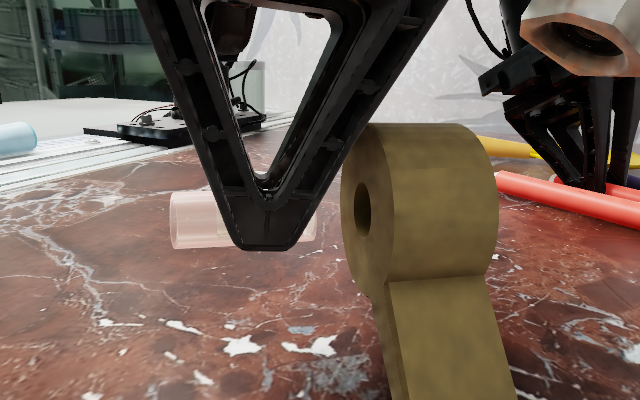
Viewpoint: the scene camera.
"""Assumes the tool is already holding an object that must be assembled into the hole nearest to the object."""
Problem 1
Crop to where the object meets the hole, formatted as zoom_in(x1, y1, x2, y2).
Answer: zoom_in(180, 50, 450, 320)
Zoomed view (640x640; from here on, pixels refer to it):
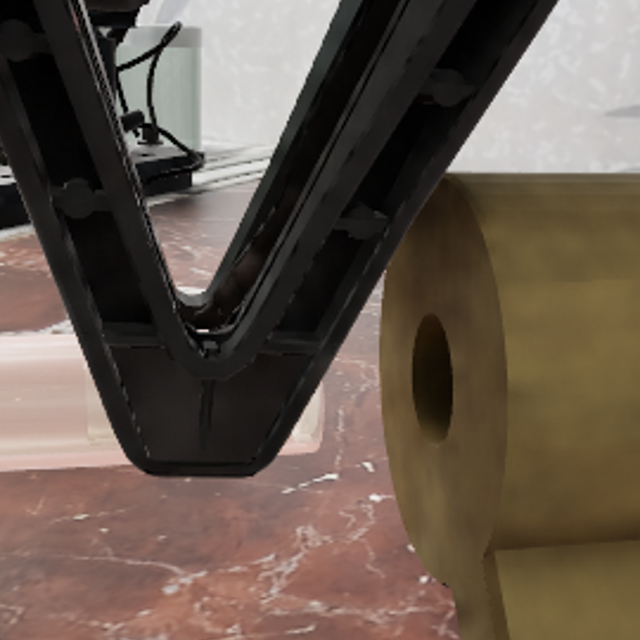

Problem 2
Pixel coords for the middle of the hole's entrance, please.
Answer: (431,380)

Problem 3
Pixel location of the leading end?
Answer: (312,390)

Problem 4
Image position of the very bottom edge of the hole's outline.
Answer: (434,447)

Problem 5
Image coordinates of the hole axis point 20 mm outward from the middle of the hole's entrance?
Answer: (257,386)

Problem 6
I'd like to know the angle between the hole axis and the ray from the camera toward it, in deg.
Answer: 72°

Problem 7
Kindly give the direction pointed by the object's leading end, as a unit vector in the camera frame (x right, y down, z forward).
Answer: [0.98, -0.03, 0.20]

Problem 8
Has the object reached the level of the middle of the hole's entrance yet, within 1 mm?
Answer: No

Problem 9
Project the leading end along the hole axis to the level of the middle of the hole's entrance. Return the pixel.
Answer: (424,386)

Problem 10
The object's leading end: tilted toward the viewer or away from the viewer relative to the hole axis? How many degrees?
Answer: Toward, 1°
